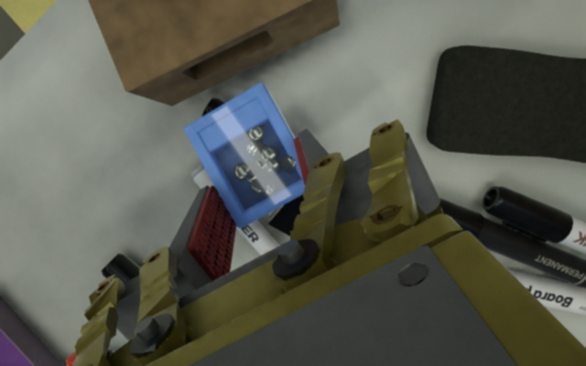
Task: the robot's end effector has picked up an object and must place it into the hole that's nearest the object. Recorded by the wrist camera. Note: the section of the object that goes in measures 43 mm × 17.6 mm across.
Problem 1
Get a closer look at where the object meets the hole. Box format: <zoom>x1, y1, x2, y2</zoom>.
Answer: <zoom>20, 0, 320, 300</zoom>
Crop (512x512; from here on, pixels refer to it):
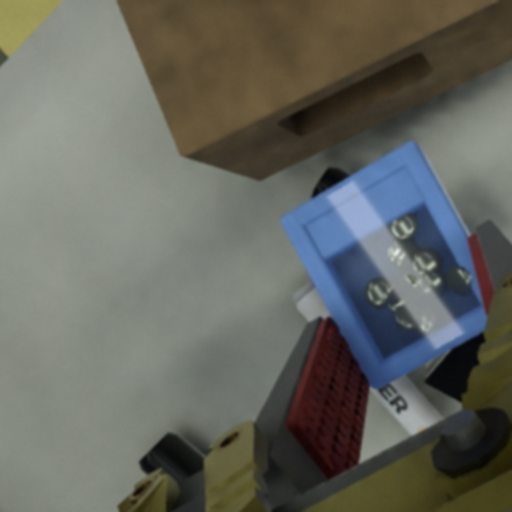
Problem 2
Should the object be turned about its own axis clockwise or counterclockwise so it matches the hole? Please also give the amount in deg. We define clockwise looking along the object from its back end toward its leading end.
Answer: Counterclockwise, 3°
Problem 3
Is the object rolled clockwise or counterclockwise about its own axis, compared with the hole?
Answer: Clockwise
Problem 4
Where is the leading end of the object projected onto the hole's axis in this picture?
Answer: (387, 168)
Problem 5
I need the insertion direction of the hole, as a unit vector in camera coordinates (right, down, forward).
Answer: [-0.39, -0.92, 0.02]
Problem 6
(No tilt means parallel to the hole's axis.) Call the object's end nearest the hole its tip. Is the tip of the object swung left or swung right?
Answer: It's swung left.
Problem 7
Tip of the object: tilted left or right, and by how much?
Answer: Left by 6°
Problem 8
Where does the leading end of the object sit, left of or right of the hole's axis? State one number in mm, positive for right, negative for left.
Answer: -10.5
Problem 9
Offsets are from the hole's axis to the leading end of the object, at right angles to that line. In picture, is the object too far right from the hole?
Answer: No
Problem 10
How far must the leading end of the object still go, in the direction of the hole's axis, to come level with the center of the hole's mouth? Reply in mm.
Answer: 22.1 mm
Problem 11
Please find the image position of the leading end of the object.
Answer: (352, 182)
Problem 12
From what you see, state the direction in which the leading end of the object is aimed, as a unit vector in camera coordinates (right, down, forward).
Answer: [-0.48, -0.88, 0.02]
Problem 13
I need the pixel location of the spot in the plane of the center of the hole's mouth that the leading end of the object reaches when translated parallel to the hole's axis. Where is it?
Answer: (322, 110)
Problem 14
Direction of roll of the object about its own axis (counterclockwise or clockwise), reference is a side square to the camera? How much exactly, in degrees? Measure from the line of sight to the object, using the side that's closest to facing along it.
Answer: Counterclockwise, 9°
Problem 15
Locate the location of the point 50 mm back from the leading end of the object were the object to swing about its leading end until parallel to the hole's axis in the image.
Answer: (421, 347)
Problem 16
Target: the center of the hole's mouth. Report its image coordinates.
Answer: (356, 96)
